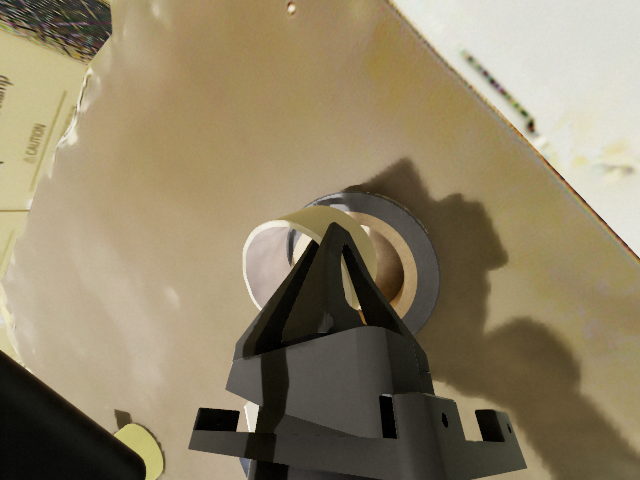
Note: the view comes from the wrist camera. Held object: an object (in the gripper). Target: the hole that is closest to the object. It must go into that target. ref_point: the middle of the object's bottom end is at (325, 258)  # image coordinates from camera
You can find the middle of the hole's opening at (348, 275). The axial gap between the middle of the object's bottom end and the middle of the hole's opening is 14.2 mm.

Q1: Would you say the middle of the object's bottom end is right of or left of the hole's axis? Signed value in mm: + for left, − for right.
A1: +15.9
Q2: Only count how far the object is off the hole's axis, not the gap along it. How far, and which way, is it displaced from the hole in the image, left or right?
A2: 15.9 mm left
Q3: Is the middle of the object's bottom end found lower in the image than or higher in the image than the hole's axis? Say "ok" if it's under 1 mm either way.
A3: higher
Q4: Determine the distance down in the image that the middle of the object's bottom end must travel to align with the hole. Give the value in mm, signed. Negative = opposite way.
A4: +17.1
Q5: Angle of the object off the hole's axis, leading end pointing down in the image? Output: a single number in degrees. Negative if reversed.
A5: -9.4
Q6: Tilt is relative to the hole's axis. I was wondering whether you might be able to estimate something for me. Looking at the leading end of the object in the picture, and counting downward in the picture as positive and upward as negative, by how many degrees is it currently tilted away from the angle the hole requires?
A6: -9.4°
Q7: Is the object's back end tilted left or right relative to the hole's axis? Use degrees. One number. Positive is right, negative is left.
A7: -10.1
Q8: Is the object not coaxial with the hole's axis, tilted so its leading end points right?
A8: yes
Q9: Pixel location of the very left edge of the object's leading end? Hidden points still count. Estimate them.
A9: (282, 250)
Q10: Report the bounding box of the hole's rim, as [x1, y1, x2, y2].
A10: [300, 223, 404, 325]
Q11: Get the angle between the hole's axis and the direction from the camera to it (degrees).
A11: 22.0
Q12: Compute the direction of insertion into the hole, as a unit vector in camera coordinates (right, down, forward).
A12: [0.34, -0.16, 0.93]
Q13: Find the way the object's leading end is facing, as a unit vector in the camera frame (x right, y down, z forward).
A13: [0.50, -0.30, 0.81]
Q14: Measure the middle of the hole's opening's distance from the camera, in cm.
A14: 20.9 cm
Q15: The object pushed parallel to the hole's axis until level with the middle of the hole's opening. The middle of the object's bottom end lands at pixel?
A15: (330, 254)
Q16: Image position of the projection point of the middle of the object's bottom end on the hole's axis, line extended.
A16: (344, 281)
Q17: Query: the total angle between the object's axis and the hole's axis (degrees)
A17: 13.9
